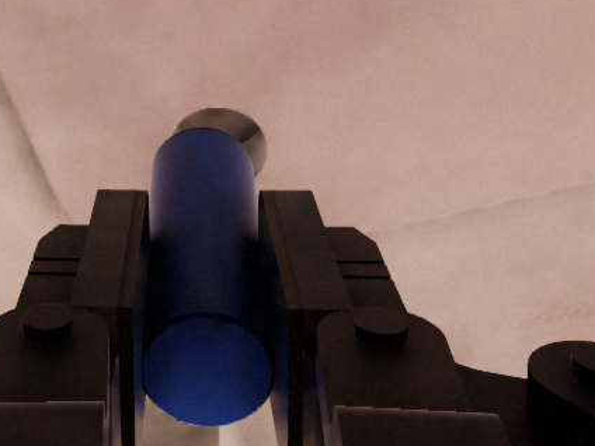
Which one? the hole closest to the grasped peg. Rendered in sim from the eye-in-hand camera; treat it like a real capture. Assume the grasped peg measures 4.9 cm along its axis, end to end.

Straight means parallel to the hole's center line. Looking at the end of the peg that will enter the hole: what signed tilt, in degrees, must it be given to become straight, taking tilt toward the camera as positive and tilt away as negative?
7°
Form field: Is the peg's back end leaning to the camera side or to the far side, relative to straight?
The back end leans 7° to the camera side.
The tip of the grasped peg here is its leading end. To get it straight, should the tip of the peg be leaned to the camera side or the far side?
Lean it 7° to the camera side.
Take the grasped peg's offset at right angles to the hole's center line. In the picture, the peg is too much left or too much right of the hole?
Too much left
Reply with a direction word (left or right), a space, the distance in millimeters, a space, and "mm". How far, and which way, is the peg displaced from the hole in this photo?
left 3 mm
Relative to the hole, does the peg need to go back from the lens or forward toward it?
Back from the lens, 8 mm.
